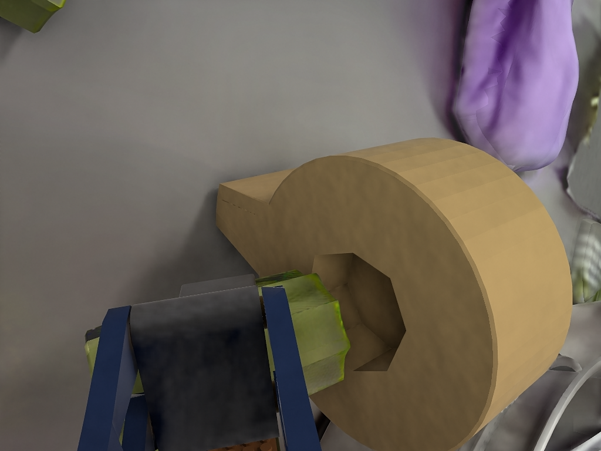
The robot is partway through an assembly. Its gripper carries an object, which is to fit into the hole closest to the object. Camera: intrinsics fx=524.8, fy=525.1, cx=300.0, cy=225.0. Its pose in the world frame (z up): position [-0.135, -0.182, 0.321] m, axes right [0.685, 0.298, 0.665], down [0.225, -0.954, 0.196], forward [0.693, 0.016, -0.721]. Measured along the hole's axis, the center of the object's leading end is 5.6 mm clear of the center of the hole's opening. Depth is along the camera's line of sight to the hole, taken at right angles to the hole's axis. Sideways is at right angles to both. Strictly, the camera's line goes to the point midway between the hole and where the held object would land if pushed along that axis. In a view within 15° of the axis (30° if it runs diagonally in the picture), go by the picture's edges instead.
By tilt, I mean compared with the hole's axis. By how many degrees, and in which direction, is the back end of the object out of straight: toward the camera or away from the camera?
16°, away from the camera
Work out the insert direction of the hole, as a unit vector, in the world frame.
[0.89, 0.45, 0.00]
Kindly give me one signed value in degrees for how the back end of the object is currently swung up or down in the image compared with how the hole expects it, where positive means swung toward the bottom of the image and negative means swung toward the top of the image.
-6°
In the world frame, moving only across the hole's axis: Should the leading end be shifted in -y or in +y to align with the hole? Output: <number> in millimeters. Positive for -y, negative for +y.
-3.9
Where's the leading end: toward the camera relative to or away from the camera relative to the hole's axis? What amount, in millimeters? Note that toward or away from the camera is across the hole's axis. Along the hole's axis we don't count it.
Away, 8.7 mm
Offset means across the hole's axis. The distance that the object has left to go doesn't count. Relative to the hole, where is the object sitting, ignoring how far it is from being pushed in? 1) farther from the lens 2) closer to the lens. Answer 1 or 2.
1
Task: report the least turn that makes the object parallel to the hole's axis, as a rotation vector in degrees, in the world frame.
[-7, 15, -5]
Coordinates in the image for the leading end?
(322, 321)
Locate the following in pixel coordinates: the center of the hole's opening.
(351, 310)
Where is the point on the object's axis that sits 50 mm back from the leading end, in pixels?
(170, 372)
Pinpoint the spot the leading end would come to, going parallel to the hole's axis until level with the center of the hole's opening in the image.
(334, 315)
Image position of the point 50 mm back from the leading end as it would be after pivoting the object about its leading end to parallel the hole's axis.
(187, 384)
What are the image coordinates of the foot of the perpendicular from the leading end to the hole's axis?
(339, 316)
